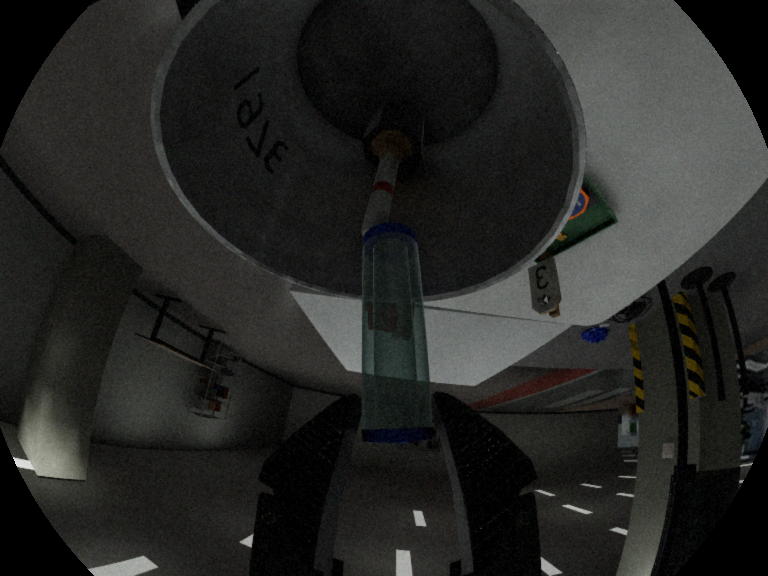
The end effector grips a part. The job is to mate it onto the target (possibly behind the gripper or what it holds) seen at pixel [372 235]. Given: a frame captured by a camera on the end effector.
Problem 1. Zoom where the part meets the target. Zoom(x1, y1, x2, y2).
zoom(330, 190, 460, 320)
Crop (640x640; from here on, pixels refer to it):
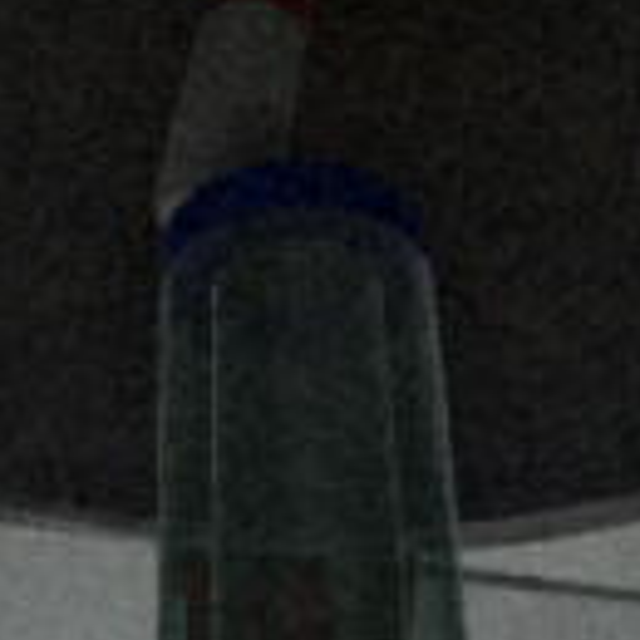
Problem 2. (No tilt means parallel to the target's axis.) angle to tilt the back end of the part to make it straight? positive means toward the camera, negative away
-1.8°
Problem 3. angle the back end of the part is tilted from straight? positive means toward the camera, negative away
+1.8°
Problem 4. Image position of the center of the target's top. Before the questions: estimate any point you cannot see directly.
(209, 224)
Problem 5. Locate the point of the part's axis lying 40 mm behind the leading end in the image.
(310, 596)
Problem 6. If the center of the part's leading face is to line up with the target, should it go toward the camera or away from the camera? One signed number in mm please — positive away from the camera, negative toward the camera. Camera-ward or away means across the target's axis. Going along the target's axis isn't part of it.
3.2
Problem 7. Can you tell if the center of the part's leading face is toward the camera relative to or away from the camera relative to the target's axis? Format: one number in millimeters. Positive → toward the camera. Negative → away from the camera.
3.2
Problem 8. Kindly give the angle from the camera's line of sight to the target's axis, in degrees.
52.5 degrees
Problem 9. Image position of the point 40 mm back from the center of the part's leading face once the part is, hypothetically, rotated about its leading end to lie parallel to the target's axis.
(233, 593)
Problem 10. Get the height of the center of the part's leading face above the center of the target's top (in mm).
3.0 mm
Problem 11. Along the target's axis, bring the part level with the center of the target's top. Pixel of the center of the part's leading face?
(298, 224)
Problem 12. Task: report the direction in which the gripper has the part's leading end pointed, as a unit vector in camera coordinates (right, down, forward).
[-0.02, -0.88, 0.47]
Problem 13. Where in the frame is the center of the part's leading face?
(294, 245)
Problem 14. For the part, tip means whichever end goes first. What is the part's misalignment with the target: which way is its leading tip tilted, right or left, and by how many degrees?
Left, 9.9 degrees
